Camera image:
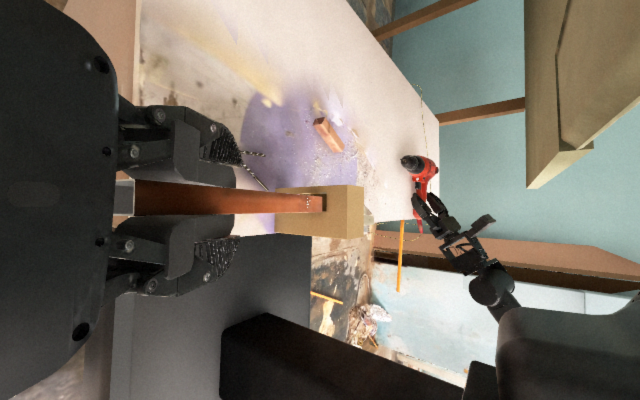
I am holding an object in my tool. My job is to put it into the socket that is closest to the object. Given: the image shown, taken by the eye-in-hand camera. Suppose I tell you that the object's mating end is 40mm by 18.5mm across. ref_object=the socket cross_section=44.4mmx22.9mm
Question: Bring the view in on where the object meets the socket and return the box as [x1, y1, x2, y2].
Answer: [190, 100, 390, 300]
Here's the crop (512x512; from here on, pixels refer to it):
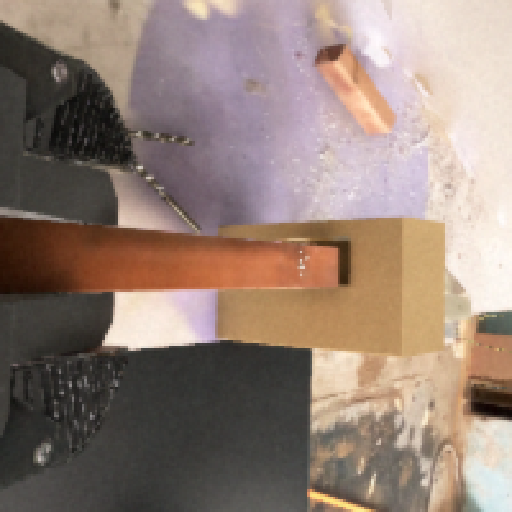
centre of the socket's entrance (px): [312, 261]
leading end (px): [301, 267]
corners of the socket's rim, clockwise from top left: [278, 238], [350, 236], [349, 286], [277, 284]
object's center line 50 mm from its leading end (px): [237, 265]
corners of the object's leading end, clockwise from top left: [266, 248], [338, 247], [338, 287], [266, 286]
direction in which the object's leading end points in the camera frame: [0.48, 0.03, 0.88]
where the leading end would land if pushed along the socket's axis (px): [308, 267]
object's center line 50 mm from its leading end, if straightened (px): [224, 265]
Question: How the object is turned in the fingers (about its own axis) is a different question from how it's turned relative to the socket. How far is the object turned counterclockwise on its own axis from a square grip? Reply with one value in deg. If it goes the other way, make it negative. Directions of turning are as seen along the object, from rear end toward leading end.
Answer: 2
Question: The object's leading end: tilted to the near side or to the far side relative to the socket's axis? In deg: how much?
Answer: far side, 8°
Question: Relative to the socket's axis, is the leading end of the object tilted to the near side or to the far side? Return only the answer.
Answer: far side
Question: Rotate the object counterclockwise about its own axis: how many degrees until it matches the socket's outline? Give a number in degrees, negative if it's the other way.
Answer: -1
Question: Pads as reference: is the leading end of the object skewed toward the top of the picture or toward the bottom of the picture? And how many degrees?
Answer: 0°
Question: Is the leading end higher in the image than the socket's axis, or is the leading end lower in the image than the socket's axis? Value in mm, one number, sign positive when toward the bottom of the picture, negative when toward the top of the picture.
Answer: 3
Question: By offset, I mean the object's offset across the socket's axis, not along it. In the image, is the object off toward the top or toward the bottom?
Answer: Bottom
